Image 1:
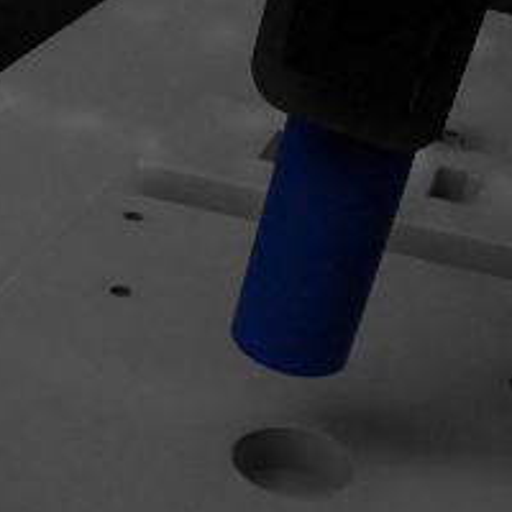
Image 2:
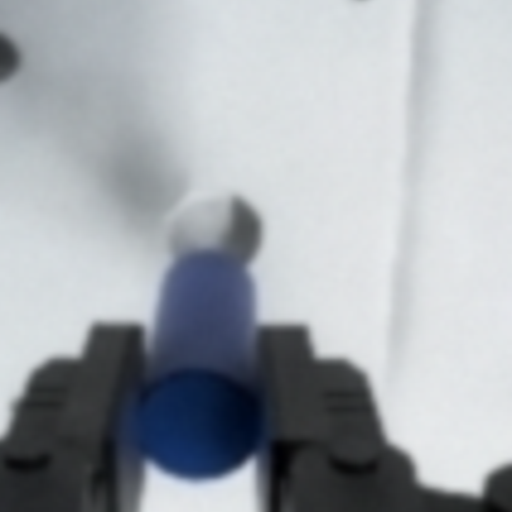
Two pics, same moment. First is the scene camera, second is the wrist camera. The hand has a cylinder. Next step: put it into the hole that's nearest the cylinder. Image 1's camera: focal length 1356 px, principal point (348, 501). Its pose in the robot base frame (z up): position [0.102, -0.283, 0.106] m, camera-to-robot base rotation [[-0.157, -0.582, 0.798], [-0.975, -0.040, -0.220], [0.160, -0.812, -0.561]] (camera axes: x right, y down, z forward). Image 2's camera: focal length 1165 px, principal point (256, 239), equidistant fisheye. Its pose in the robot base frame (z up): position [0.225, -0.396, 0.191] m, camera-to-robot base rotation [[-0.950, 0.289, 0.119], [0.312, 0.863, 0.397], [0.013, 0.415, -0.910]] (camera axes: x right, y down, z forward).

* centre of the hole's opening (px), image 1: (294, 459)
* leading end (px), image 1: (288, 345)
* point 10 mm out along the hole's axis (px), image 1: (304, 398)
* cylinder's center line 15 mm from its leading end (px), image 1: (318, 245)
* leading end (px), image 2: (208, 294)
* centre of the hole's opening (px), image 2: (212, 234)
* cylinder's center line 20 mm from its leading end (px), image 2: (204, 340)
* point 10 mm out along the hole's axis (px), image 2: (211, 258)
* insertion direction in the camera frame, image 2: [-0.01, -0.41, 0.91]
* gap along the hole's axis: 17 mm
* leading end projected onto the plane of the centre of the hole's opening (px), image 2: (210, 251)
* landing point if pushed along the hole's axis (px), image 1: (272, 453)
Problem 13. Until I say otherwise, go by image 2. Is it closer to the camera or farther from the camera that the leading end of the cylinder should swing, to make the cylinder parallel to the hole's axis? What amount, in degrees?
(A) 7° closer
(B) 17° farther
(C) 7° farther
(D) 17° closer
A
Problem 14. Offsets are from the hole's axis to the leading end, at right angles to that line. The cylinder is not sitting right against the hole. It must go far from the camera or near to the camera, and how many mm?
Near to the camera, by 3 mm.
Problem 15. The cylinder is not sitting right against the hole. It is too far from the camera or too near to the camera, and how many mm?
Too far from the camera, by 3 mm.
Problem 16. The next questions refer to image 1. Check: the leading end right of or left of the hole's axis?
left
